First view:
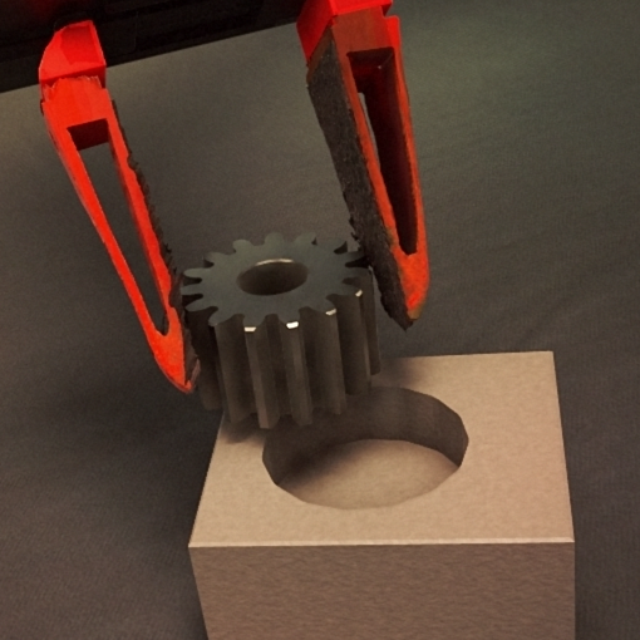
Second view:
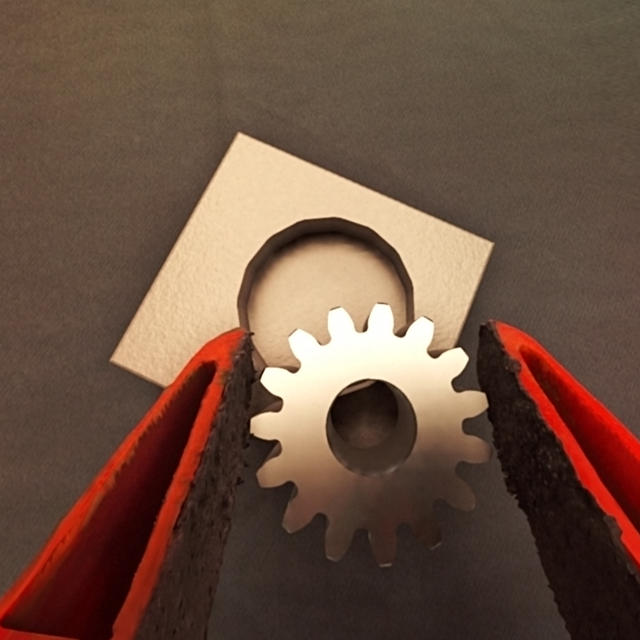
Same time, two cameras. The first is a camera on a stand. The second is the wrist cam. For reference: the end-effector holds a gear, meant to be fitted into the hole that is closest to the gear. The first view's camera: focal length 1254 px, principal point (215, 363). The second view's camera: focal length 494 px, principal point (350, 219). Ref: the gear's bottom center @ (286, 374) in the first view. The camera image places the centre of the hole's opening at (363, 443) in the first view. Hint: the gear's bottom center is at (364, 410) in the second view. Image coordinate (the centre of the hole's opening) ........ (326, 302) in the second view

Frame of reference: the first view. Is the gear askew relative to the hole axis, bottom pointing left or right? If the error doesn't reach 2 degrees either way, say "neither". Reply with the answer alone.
neither

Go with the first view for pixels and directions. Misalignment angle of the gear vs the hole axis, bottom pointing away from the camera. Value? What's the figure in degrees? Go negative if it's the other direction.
0

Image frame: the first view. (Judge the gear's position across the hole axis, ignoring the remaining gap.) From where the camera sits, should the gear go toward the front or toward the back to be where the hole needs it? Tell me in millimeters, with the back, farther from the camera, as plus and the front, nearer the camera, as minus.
-21.3 mm

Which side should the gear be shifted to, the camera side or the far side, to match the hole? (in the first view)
The camera side, 21.3 mm.
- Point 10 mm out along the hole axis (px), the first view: (359, 405)
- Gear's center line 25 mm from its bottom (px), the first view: (272, 278)
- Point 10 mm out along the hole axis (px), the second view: (325, 298)
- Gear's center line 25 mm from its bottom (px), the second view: (371, 425)
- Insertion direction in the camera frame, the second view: [-0.03, 0.26, 0.96]
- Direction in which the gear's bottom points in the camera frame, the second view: [-0.02, 0.27, 0.96]
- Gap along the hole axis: 6.3 mm
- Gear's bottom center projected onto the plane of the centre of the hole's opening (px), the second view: (362, 407)
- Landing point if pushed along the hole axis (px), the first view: (290, 397)
